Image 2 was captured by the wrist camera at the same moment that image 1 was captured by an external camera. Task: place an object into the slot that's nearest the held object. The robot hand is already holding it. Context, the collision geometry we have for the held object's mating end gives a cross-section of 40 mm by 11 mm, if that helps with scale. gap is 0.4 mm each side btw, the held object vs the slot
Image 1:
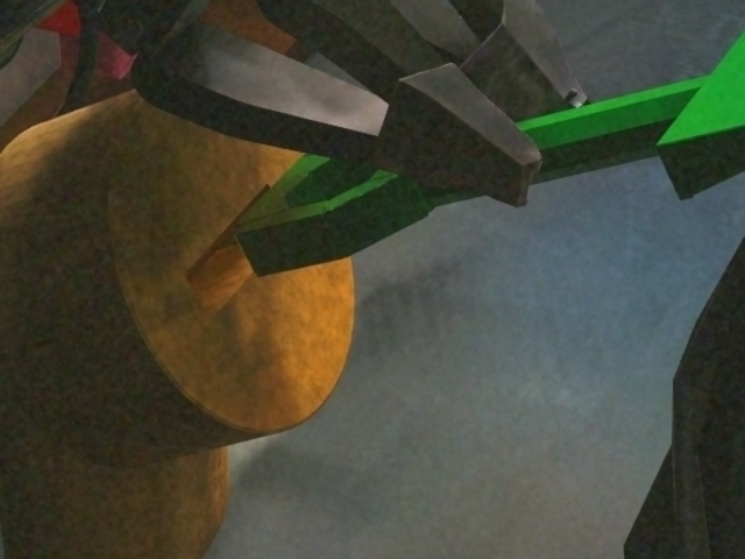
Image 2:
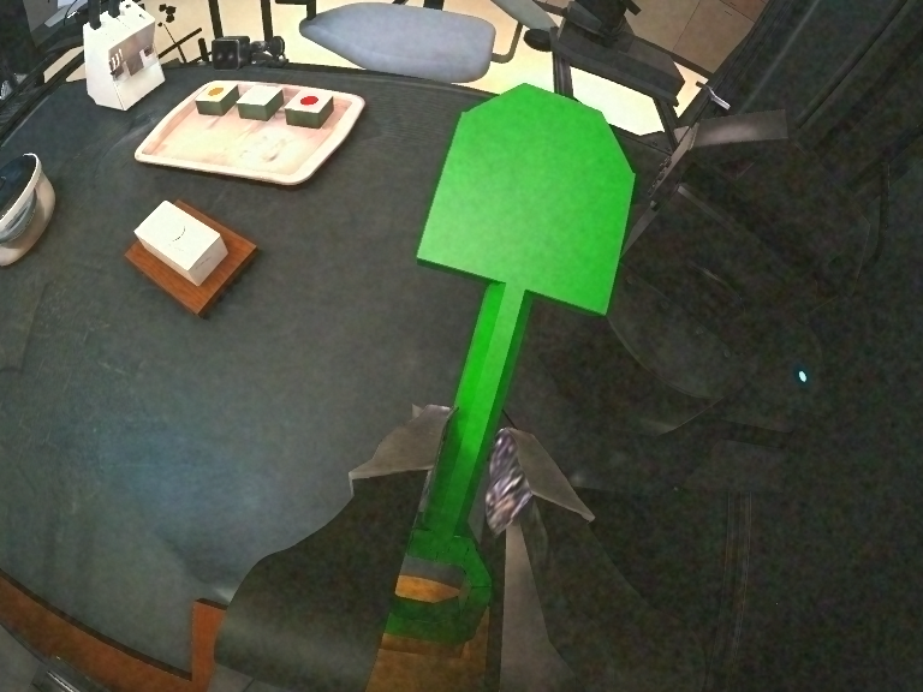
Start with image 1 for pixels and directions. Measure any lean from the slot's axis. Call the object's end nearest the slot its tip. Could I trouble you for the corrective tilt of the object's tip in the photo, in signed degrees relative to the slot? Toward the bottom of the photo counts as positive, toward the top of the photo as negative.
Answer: +3.1°
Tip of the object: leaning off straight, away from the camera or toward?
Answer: Away
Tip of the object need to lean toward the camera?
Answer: Yes
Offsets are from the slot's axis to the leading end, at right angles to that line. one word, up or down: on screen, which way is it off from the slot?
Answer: up
